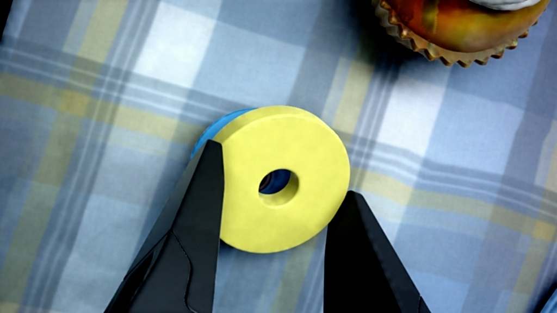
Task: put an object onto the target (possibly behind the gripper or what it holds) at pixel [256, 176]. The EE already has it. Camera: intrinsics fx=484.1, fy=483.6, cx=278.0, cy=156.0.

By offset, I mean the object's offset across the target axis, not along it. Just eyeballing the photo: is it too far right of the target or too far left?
It's too far right.
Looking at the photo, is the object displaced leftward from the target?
No
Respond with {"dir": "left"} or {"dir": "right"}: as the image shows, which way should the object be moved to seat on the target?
{"dir": "left"}
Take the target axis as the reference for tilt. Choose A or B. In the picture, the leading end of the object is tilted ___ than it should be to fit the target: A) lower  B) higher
B
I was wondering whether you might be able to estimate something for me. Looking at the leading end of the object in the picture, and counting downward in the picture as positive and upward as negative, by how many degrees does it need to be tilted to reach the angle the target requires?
+23°
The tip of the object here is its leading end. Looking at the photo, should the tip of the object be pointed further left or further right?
It should be pointed further right.
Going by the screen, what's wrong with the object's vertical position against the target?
It's high
